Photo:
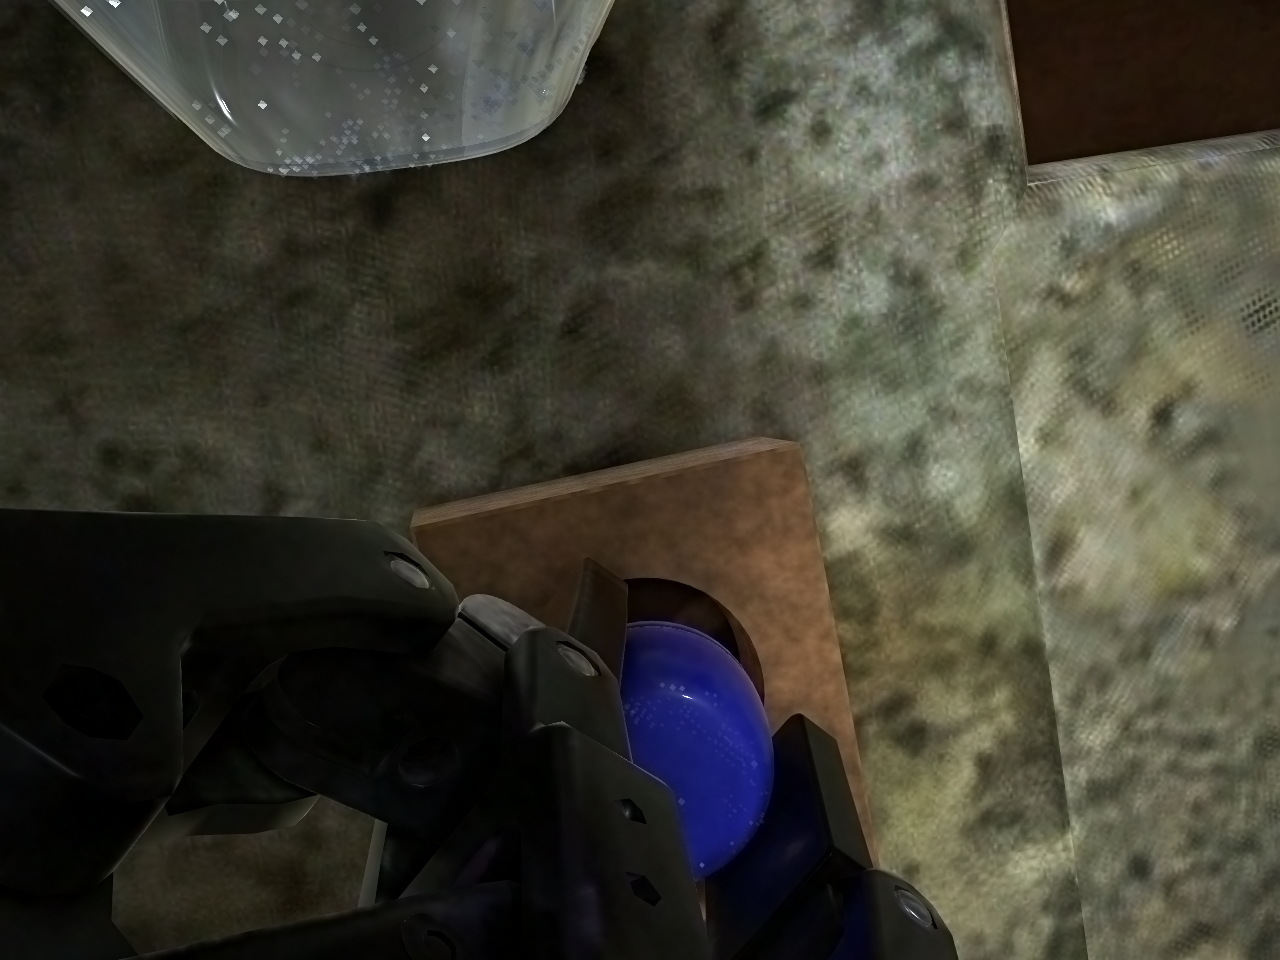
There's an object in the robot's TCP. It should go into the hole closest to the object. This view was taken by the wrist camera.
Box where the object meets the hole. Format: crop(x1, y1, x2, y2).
crop(400, 520, 810, 930)
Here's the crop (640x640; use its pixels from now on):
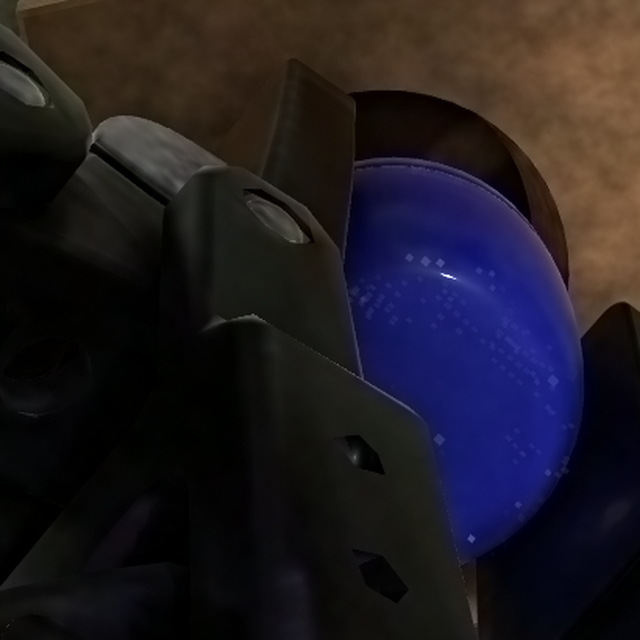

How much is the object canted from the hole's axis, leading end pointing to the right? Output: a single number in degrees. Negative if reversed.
9

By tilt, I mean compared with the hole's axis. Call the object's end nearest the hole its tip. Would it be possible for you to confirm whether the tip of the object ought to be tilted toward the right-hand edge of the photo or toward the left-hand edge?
It ought to be tilted toward the left-hand edge.

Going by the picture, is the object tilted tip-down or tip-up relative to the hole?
tip-up
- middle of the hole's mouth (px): [379, 285]
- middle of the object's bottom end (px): [393, 305]
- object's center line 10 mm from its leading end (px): [393, 352]
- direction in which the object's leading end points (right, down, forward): [0.01, -0.21, 0.98]
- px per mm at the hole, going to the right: 10.6
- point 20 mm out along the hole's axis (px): [418, 347]
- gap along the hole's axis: 7 mm
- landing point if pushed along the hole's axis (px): [379, 284]
